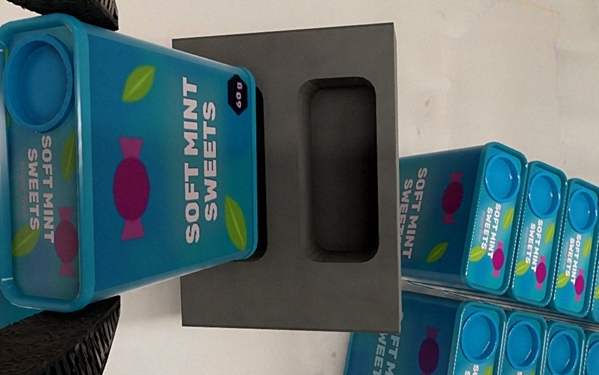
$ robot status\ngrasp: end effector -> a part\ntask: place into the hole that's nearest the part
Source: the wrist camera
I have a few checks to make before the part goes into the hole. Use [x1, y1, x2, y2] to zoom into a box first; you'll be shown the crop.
[10, 20, 350, 360]
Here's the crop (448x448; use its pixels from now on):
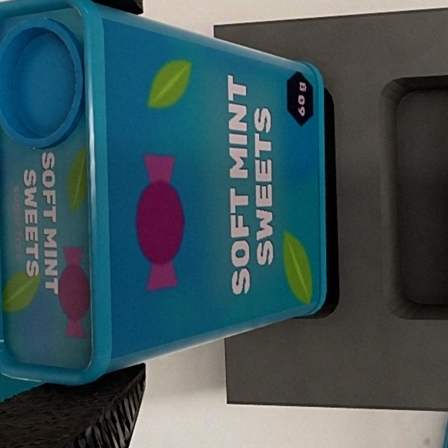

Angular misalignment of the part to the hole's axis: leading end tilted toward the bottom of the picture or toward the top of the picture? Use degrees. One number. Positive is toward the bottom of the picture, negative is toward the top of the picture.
1

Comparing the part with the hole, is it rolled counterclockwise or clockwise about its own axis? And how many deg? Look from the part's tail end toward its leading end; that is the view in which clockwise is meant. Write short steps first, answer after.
Across its leading end, its midline runs from (277, 64) to (281, 313)
Matched to the hole, that would run from (275, 64) to (282, 313)
So it's rolled about 1° clockwise
So: 1 degree clockwise

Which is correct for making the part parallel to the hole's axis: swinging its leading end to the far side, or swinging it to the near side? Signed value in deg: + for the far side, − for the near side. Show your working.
If it were straight, the part would be seen about 19° from end-on
It's seen about 32° from end-on
Its tail end leans 32 - 19 = 13° to the far side, so its leading end points to the near side
So: 13

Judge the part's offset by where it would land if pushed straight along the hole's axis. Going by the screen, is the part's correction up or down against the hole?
The correction is down on the screen.

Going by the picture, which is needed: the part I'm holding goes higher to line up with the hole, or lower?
lower

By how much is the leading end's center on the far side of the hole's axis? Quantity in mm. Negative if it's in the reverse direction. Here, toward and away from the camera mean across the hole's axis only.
-3.9

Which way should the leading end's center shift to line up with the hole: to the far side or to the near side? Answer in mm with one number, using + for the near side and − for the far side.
-3.9

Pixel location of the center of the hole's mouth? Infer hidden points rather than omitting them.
(288, 202)

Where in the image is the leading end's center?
(279, 189)

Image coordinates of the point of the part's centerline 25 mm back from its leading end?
(235, 189)

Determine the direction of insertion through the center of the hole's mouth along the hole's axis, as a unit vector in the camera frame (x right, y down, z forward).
[0.20, -0.05, 0.98]

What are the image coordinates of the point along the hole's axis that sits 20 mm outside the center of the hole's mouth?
(269, 203)

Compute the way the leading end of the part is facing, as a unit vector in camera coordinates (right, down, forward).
[0.42, -0.04, 0.91]

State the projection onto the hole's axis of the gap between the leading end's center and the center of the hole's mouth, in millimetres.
20.1

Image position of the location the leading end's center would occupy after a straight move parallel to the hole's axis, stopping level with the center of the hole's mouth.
(297, 189)

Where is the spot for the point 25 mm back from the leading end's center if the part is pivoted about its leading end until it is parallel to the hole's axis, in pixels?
(252, 190)

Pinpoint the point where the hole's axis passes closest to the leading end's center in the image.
(269, 203)

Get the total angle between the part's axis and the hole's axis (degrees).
13
